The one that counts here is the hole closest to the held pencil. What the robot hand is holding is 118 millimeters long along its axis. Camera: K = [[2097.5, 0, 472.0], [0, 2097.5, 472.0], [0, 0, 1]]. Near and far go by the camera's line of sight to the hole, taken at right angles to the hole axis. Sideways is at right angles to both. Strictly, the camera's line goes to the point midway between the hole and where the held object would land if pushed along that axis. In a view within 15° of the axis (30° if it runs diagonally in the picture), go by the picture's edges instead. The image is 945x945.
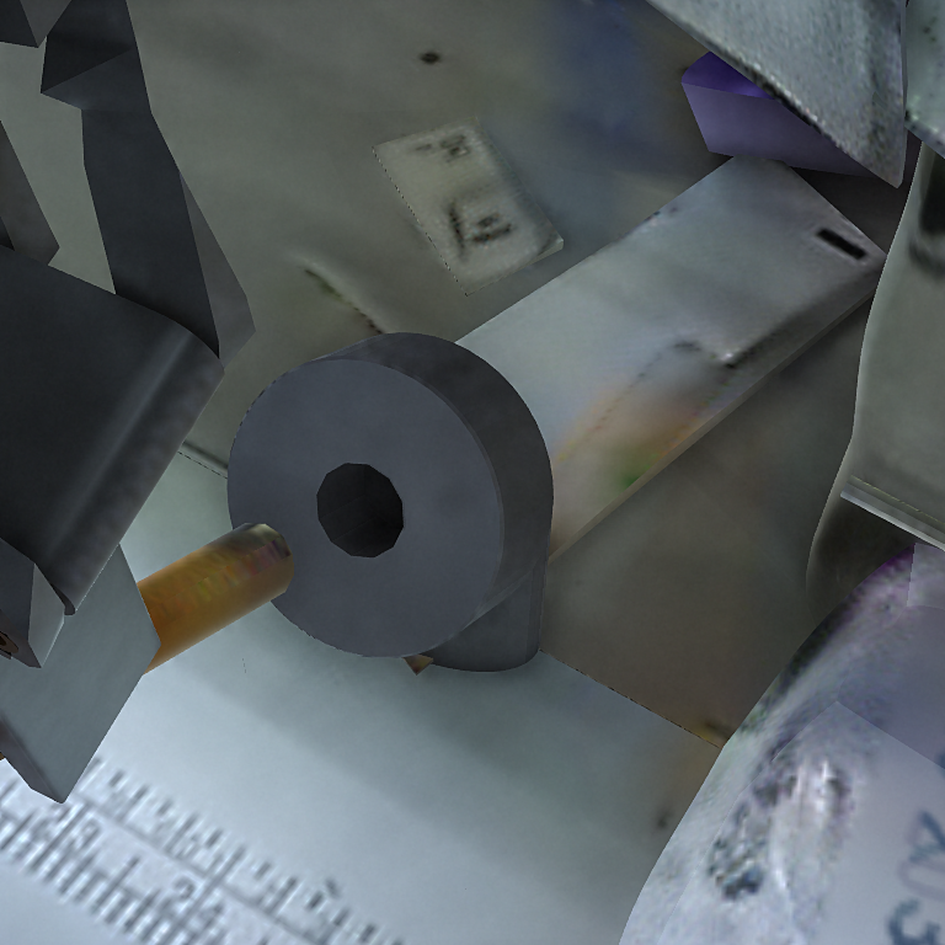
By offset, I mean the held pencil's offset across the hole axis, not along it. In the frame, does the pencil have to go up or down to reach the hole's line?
It has to go down in the frame.
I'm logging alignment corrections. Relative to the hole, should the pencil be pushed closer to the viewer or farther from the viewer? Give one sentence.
It should be pushed farther from the viewer.
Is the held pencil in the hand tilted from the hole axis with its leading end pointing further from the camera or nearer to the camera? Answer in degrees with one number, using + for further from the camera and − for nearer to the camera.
5
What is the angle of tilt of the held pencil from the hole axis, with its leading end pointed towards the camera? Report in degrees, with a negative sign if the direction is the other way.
-5
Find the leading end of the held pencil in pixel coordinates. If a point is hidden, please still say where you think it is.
[261, 559]
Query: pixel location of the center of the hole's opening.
[359, 510]
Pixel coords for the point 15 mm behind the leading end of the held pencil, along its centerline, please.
[212, 587]
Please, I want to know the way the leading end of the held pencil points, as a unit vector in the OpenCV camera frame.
[0.35, -0.21, 0.91]
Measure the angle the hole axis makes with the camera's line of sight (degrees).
32
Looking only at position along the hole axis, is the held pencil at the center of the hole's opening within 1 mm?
No
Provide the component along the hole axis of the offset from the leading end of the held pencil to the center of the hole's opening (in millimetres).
33.8
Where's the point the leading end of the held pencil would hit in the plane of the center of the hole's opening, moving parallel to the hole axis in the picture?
[370, 499]
